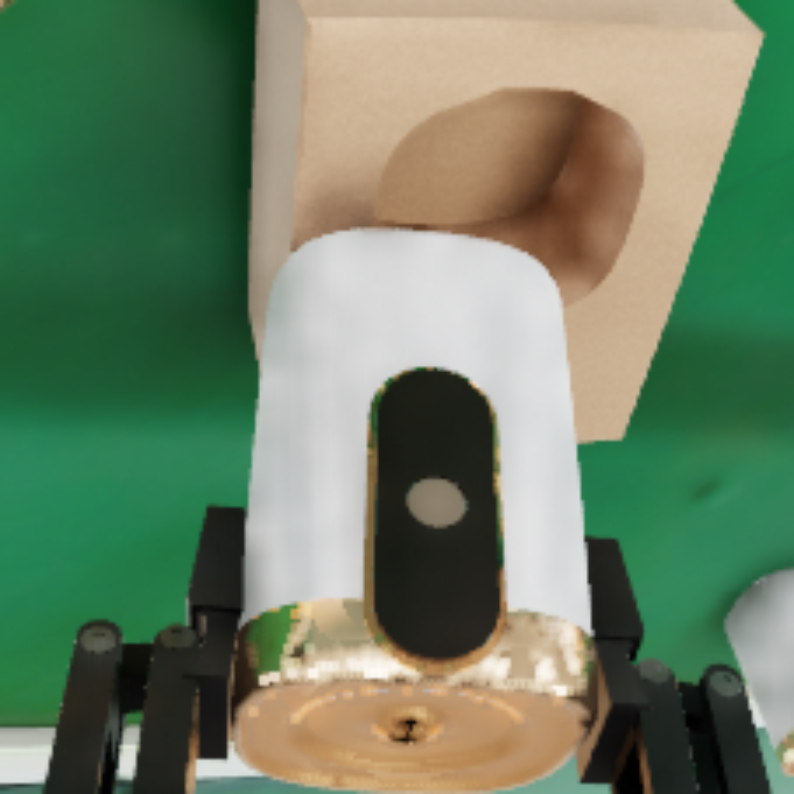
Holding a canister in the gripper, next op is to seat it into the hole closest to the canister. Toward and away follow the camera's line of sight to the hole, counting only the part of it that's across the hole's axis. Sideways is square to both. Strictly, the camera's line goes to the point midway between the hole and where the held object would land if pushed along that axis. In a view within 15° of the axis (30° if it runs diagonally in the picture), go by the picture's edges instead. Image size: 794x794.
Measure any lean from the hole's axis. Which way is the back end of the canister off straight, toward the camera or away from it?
Away from the camera, by 2°.
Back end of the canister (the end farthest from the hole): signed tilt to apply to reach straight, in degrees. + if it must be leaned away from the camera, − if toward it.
-2°
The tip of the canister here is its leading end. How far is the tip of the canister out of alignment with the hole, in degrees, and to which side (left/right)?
14 degrees, right
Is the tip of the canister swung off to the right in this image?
Yes.
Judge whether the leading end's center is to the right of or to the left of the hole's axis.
left
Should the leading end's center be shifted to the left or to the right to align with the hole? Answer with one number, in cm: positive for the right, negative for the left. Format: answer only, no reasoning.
2.36
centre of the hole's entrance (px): (508, 218)
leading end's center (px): (410, 326)
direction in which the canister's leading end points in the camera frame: [0.04, -0.84, 0.54]
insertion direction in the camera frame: [-0.18, -0.76, 0.63]
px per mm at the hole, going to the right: 5.4
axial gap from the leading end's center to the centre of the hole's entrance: 1.97 cm
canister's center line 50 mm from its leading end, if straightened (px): (488, 561)
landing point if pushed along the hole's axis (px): (385, 255)
